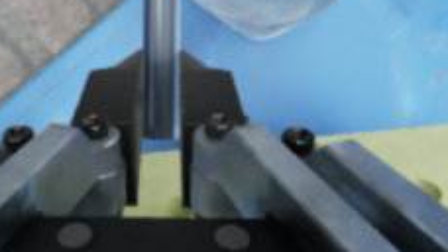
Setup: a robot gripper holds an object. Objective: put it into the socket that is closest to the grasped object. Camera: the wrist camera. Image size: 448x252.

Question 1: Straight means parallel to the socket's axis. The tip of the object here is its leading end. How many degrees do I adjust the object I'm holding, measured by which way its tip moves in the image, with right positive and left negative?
10.1°

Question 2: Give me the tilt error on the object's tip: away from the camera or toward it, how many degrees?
Toward the camera, 21.6°

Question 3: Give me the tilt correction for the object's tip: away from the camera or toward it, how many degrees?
Away from the camera, 21.6°
